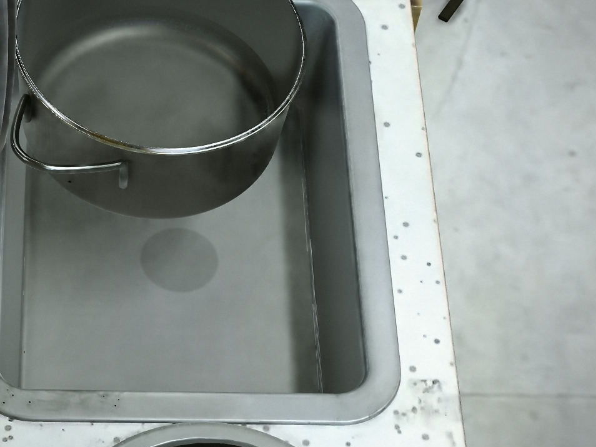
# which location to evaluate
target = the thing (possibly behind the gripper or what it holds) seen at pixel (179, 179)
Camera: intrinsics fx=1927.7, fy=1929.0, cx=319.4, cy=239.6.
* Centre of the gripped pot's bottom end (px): [150, 124]
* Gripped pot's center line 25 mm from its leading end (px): [154, 90]
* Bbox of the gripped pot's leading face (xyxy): [36, 39, 262, 216]
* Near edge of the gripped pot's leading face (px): [137, 215]
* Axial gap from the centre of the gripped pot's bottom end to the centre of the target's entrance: 8.9 mm
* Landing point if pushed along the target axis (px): [148, 136]
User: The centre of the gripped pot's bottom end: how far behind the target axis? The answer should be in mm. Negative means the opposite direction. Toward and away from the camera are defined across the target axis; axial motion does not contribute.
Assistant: +22.4
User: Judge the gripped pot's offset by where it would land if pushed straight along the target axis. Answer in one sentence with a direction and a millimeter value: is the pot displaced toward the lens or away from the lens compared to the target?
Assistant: It is displaced 22.4 mm away from the lens.
